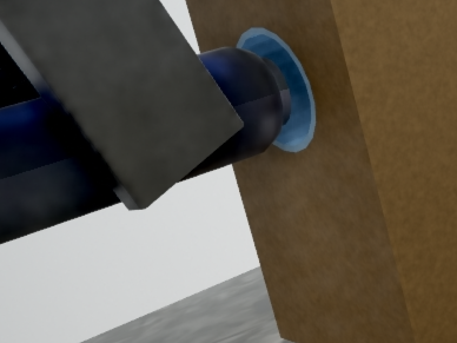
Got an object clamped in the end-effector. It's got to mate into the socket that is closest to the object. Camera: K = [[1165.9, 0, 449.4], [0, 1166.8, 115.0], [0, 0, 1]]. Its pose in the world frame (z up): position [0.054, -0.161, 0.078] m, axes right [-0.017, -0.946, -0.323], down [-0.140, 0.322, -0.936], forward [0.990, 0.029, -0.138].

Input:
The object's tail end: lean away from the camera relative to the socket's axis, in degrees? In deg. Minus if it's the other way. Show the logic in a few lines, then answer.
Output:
If it were straight, the object would be seen about 59° from end-on
It's seen about 60° from end-on
Its tail end leans 60 - 59 = 1° farther from the camera, so its leading end points closer to the camera
Answer: 1

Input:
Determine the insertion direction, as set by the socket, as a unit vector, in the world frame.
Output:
[0.65, -0.76, 0.00]

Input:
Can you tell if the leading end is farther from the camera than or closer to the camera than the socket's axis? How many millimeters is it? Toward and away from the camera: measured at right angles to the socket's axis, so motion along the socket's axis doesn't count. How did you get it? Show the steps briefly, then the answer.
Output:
Leading end at [270, 92], socket at [273, 90]
Gap along the axis ≈ 0.5 mm
Pushed straight in, it lands at [272, 91]
Its miss has a component of 1.5 px farther from the camera
Scale that way ≈ 2.68 px/mm
Offset = 1.5 / 2.68 = 0.6 mm
Answer: 0.6 mm farther

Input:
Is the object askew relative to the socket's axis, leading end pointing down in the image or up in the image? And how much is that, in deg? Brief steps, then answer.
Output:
Leading end at [270, 92]
50 mm back along its center line: [19, 169]
If it were straight, that would be at [28, 189]
The difference has a component of 21.6 px up in the image
At about 6.03 px/mm, that's 21.6 / 6.03 = 3.6 mm
Its tail end leans asin(3.6 / 50) = 4° that way, so its leading end points down in the image
Answer: 4 degrees down

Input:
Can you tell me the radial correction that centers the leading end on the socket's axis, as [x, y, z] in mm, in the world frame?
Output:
[-0.4, -0.4, 0.1]

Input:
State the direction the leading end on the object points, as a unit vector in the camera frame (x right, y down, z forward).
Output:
[0.74, -0.27, 0.62]

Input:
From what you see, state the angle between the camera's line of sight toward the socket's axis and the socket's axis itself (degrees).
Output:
59

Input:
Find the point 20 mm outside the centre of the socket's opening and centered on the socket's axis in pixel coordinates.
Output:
[185, 126]
